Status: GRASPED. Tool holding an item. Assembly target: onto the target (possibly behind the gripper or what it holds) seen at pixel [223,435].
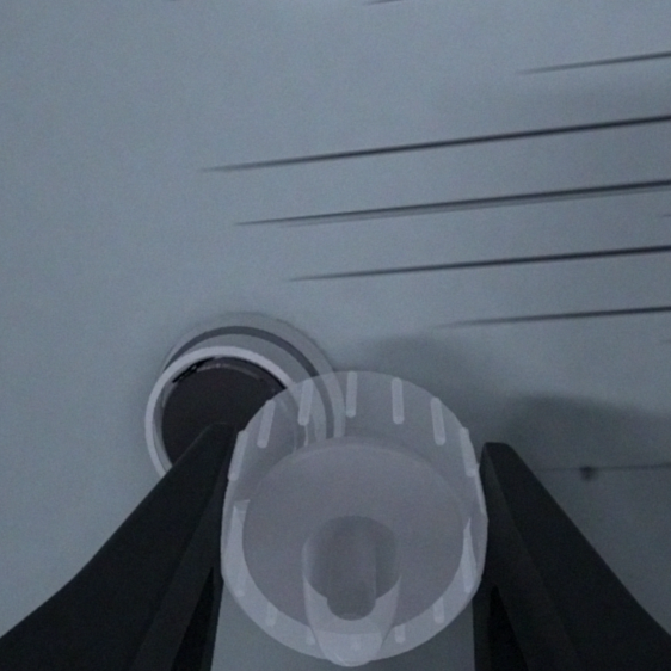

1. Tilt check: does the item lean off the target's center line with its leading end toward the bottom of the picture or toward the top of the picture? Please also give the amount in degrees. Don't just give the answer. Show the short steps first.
Leading end at (354, 482)
20 mm back along its center line: (351, 611)
If it were straight, that would be at (308, 582)
The difference has a component of 28.0 px toward the bottom of the picture
At about 9.62 px/mm, that's 28.0 / 9.62 = 2.9 mm
Its rear end leans asin(2.9 / 20) = 8° that way, so its leading end points toward the top of the picture
Answer: Up, 8°
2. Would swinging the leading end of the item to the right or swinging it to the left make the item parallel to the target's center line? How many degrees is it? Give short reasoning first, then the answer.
Leading end at (354, 482)
20 mm back along its center line: (351, 611)
If it were straight, that would be at (308, 582)
The difference has a component of 41.3 px to the right
At about 9.88 px/mm, that's 41.3 / 9.88 = 4.2 mm
Its rear end leans asin(4.2 / 20) = 12° that way, so its leading end points to the left
Answer: Right, 12°
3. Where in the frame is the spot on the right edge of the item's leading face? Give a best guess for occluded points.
(483, 478)
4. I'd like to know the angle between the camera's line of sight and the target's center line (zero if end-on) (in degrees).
33°
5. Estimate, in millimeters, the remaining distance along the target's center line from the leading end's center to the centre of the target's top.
12.5 mm
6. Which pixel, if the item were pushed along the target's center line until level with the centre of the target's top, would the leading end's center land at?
(376, 437)
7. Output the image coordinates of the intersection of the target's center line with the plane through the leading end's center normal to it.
(186, 479)
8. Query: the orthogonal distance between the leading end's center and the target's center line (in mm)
21.9 mm
